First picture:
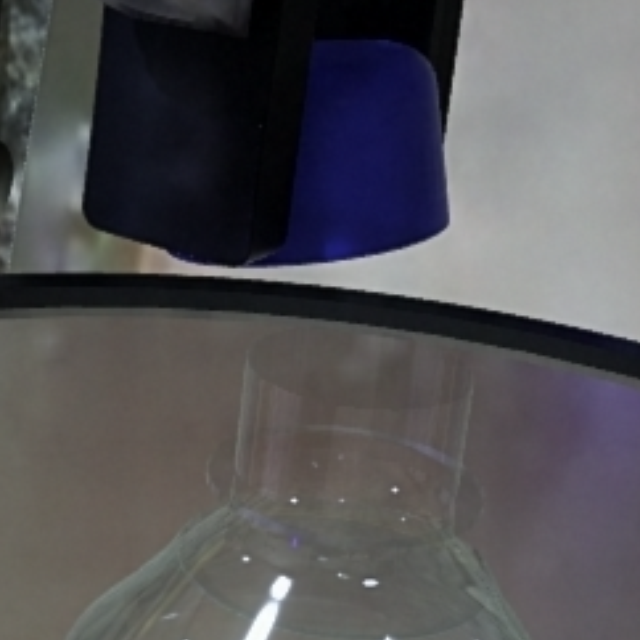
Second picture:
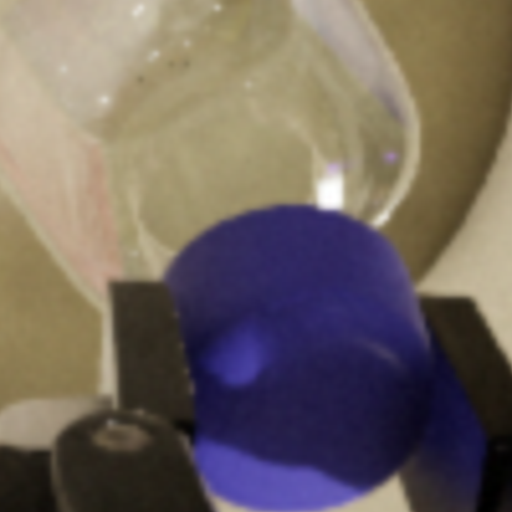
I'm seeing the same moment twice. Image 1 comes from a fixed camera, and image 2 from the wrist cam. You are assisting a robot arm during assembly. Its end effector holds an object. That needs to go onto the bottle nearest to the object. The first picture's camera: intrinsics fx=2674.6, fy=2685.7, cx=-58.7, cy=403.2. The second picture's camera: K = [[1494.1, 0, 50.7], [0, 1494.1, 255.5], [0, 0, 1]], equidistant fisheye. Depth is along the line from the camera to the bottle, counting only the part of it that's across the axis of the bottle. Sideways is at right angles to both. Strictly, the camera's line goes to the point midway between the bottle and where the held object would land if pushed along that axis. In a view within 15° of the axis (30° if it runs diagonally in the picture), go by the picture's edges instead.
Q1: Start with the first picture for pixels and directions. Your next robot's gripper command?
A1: Tilt the object's rear end 12° to the right and 7° toward the viewer, pivoting on its leading end. Shift the object 0.0075 m to the right. Then guide it straight on.
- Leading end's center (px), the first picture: x=306, y=237
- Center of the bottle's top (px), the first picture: x=359, y=366
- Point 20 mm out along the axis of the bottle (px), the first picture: x=381, y=196
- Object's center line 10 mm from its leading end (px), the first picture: x=298, y=147
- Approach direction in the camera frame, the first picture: [-0.06, 0.92, 0.38]
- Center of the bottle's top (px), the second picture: x=240, y=221
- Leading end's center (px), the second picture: x=282, y=316
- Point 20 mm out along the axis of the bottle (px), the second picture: x=265, y=280
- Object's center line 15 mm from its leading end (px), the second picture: x=299, y=398
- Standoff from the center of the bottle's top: 0.0144 m
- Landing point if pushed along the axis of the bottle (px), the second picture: x=263, y=272
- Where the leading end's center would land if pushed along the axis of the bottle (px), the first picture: x=292, y=358

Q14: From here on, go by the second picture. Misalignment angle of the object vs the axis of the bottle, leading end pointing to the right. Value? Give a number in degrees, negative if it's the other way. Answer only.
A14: 6

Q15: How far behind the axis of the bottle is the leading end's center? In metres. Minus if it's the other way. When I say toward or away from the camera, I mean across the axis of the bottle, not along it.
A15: 0.0075
